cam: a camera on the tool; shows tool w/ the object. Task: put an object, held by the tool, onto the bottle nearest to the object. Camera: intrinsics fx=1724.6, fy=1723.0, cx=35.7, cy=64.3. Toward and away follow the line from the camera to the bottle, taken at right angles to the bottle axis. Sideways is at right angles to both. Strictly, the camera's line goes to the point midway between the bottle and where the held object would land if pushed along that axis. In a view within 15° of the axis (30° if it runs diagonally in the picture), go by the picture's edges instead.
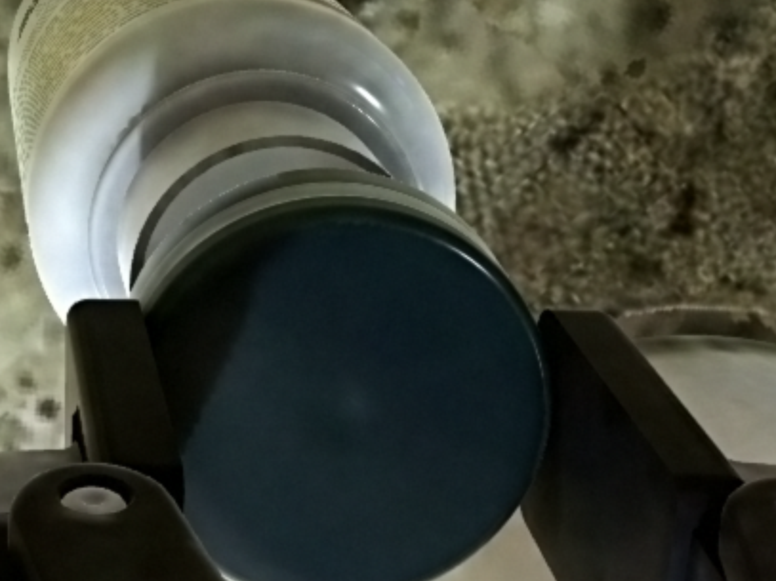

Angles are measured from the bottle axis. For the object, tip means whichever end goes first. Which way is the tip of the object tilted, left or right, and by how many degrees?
Right, 3.1 degrees
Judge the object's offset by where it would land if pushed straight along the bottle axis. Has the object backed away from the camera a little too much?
Yes
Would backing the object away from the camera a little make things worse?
Yes
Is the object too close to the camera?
No.
